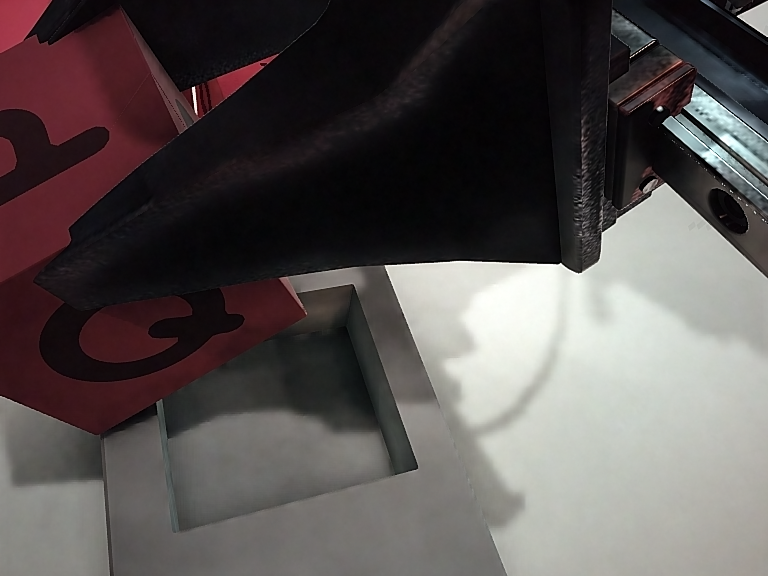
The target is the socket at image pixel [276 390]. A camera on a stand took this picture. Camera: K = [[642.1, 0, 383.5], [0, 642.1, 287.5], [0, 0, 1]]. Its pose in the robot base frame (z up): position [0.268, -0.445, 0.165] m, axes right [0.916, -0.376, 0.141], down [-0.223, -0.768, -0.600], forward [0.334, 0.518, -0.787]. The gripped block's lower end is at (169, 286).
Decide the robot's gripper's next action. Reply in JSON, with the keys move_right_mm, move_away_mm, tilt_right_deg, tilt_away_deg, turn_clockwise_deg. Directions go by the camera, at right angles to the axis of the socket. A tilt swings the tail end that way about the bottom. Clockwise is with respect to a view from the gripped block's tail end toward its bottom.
{"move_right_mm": 20.8, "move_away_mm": -23.5, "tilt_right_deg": 22, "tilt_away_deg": 5, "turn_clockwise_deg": 9}
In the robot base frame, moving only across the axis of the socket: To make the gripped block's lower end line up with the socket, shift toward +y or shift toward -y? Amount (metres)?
-y, 0.0265 m
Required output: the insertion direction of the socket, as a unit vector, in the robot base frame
[0.00, 0.00, -1.00]
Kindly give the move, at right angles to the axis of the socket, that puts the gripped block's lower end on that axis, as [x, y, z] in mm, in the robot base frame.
[16.9, -26.5, 0.0]
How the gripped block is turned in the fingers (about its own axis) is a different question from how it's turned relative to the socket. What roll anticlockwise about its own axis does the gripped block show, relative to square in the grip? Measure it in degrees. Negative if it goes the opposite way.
-1
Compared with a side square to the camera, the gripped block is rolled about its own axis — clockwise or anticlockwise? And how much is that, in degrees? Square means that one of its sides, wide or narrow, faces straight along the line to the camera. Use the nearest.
clockwise, 21°
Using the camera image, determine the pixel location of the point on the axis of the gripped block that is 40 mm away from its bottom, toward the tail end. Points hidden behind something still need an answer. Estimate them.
(51, 181)
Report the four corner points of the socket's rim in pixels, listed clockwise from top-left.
(145, 318), (353, 283), (419, 468), (172, 533)
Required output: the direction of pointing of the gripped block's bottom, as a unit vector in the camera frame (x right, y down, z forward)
[0.21, 0.45, 0.87]
